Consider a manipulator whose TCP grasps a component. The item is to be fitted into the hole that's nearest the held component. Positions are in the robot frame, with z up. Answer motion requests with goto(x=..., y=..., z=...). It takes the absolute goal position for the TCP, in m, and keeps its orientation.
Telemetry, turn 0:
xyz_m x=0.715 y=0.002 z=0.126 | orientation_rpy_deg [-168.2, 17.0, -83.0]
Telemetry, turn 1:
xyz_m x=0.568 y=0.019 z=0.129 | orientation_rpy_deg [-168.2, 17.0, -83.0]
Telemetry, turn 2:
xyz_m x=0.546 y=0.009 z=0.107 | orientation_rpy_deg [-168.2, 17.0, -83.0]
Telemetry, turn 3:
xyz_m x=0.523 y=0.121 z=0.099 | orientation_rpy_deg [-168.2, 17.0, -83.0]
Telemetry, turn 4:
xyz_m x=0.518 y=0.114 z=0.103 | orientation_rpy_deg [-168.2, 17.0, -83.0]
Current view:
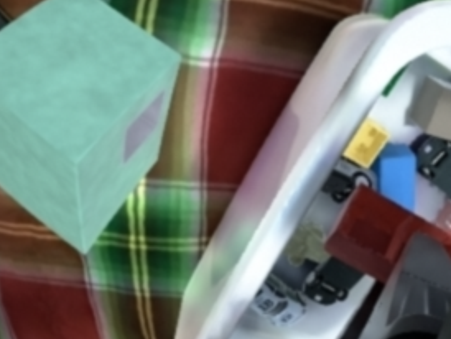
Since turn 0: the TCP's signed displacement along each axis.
x=-0.197 y=0.112 z=-0.023
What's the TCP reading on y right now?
0.114 m
